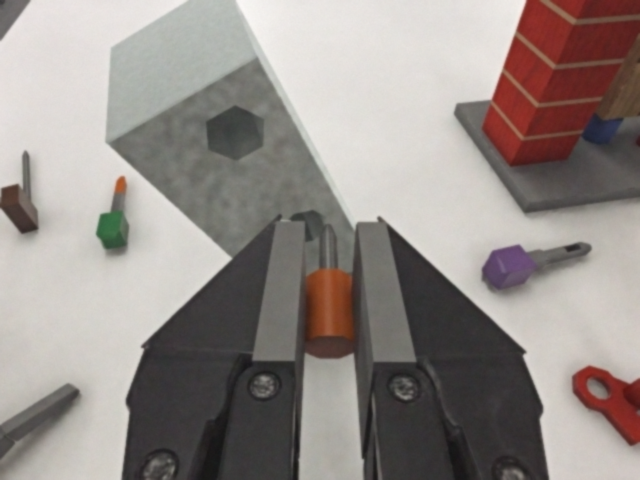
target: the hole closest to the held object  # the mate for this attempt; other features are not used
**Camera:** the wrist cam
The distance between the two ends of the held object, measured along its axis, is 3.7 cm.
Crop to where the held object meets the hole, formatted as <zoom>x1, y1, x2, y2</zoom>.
<zoom>250, 100, 490, 340</zoom>
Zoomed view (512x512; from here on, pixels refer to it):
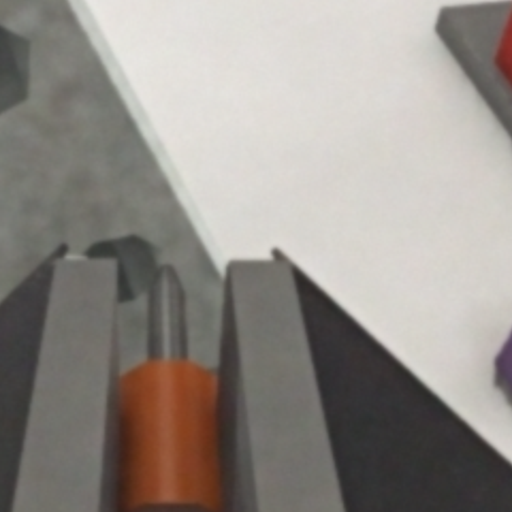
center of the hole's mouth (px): (115,272)
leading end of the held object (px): (166,267)
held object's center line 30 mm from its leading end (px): (169,470)
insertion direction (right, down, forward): [-0.29, -0.73, 0.62]
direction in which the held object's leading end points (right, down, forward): [0.00, -0.77, 0.64]
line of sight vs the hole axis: 49.1°
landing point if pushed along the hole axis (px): (157,245)
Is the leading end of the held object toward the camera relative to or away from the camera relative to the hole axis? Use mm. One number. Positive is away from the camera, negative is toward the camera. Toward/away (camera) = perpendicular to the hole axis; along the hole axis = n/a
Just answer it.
-2.0
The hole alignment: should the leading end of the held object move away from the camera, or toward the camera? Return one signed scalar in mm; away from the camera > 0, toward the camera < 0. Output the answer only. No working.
2.0
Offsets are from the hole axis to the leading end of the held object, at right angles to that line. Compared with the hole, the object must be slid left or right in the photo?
Left
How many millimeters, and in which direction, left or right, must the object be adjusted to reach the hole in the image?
6.6 mm, left
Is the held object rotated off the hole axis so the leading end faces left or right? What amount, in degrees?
right, 16.5°
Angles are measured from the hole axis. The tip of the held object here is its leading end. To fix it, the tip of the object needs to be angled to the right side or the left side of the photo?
It needs to be angled to the left side.
